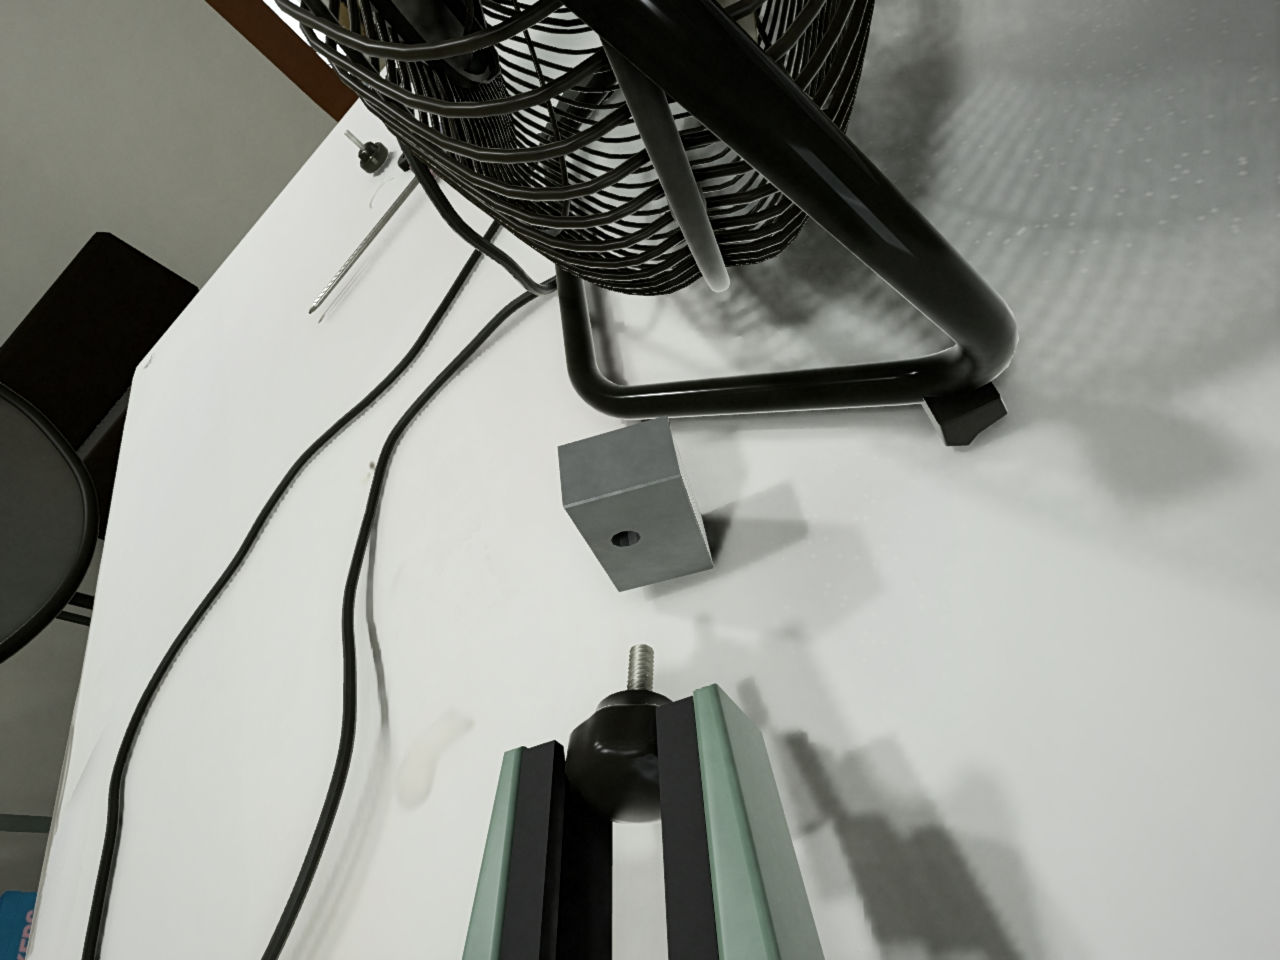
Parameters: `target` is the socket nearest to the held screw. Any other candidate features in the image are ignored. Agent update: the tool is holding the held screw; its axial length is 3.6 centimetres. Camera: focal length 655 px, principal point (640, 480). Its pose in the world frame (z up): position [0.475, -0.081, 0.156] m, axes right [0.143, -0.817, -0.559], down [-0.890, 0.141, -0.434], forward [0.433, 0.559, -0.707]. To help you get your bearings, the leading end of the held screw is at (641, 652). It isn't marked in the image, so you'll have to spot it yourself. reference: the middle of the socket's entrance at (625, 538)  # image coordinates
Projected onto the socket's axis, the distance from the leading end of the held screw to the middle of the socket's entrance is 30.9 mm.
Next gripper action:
Swing the held screw's tail end 9 deg right and 20 deg away from the camera, pivoting on its leading end. Then push it straight in.
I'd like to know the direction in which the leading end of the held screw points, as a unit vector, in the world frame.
[0.86, 0.35, -0.37]
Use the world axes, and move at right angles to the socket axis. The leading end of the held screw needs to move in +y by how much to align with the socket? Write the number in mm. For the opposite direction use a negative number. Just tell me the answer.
0
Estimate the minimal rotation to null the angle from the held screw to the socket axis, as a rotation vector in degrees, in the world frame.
[7, -20, -2]
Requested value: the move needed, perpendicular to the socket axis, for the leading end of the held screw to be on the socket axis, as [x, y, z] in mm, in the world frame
[0.0, -0.1, -0.5]
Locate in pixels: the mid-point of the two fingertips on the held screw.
(632, 754)
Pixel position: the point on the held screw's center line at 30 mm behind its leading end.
(635, 774)
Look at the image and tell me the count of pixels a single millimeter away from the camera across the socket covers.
2.1
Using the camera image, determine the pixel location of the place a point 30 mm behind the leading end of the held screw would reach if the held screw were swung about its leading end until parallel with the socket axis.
(663, 793)
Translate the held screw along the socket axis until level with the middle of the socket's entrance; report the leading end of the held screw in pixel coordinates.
(624, 538)
